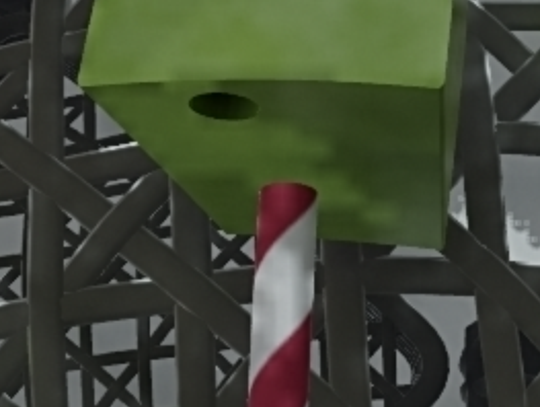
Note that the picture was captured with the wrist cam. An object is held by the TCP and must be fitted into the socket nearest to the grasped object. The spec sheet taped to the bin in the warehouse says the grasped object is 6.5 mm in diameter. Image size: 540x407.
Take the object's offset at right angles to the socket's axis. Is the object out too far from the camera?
Yes

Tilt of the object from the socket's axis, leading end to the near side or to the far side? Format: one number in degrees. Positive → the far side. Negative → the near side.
4

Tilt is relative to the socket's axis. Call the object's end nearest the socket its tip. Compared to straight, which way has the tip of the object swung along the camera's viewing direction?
Away from the camera

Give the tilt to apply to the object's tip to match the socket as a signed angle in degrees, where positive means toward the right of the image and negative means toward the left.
+4°

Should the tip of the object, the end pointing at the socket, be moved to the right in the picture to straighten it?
Yes

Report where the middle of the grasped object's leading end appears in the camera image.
[288, 192]

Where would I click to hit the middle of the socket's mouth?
[224, 106]

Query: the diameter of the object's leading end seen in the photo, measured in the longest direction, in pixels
59 px

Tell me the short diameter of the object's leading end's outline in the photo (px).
21 px

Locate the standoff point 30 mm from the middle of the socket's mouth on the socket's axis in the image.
[187, 376]

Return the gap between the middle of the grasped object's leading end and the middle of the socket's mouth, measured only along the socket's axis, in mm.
6.7 mm

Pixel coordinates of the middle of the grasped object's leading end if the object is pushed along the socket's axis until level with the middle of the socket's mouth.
[295, 140]

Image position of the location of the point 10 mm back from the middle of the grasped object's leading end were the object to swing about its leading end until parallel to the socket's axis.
[278, 274]
